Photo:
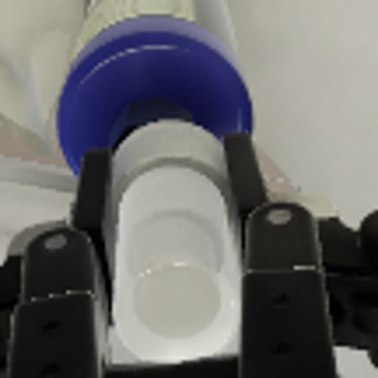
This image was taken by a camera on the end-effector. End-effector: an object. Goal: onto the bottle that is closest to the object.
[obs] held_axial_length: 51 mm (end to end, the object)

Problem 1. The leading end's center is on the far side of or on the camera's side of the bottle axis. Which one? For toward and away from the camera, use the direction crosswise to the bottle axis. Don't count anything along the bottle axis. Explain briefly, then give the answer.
Leading end at x=170, y=175, bottle at x=154, y=163
Gap along the axis ≈ 2.8 mm
Pushed straight on, it lands at x=170, y=170
Its miss has a component of 6.7 px away from the camera
Scale that way ≈ 3.89 px/mm
Offset = 6.7 / 3.89 = 1.7 mm
Answer: far side
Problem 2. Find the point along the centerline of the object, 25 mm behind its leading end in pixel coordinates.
x=173, y=234
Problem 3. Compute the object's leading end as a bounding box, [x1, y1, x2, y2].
[110, 119, 231, 229]
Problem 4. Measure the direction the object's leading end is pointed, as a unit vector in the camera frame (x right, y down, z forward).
[0.01, -0.28, 0.96]
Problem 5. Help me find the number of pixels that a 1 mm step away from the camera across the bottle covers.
3.9
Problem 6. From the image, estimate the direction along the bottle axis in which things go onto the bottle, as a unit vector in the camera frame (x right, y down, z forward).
[0.02, -0.28, 0.96]
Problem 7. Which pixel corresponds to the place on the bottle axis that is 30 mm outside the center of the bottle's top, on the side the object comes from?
x=152, y=233
